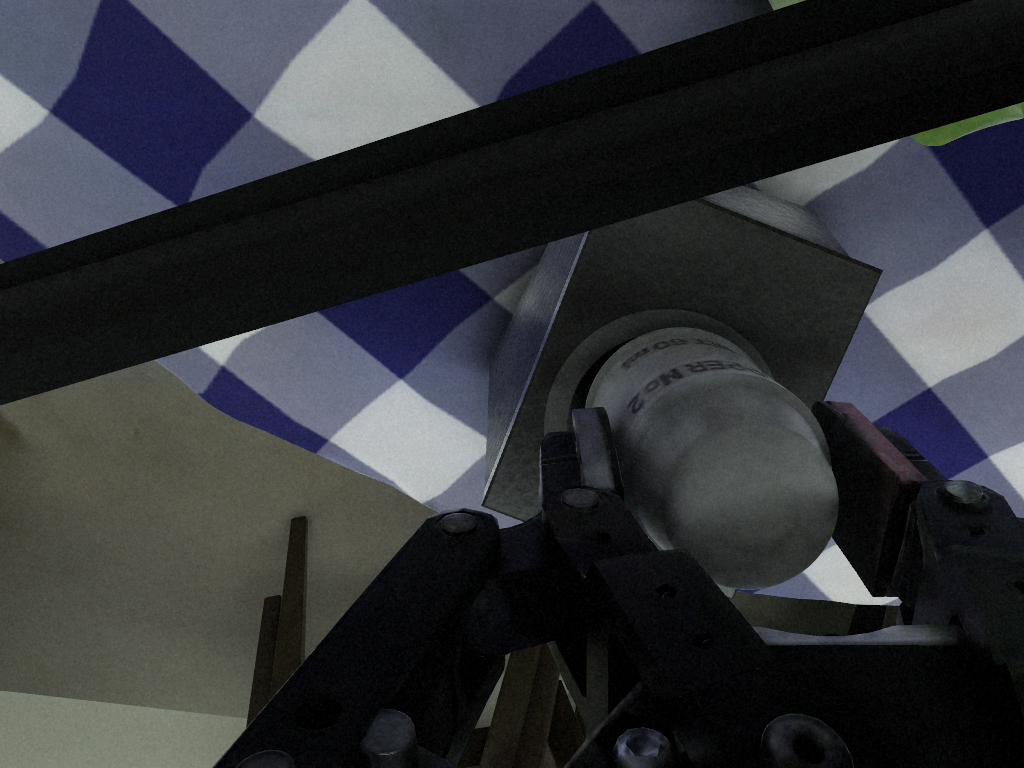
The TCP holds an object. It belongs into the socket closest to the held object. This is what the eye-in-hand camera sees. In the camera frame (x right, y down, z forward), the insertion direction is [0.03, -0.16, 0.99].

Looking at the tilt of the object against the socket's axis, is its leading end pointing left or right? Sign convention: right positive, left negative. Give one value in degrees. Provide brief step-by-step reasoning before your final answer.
Leading end at (677, 419)
50 mm back along its center line: (724, 476)
If it were straight, that would be at (723, 475)
The difference has a component of 1.0 px right
At about 5.43 px/mm, that's 1.0 / 5.43 = 0.2 mm
Its back end leans asin(0.2 / 50) = 0° that way
So: 0
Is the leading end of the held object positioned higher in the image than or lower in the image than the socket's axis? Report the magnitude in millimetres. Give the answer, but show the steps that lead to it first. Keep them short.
Leading end at (677, 419), socket at (663, 428)
Gap along the axis ≈ 1.2 mm
Pushed straight in, it lands at (676, 418)
Its miss has a component of 9.2 px up in the image
Scale that way ≈ 3.95 px/mm
Offset = 9.2 / 3.95 = 2.3 mm
So: Higher, 2.3 mm
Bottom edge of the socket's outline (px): (660, 520)
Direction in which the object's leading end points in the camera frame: [0.02, -0.17, 0.99]
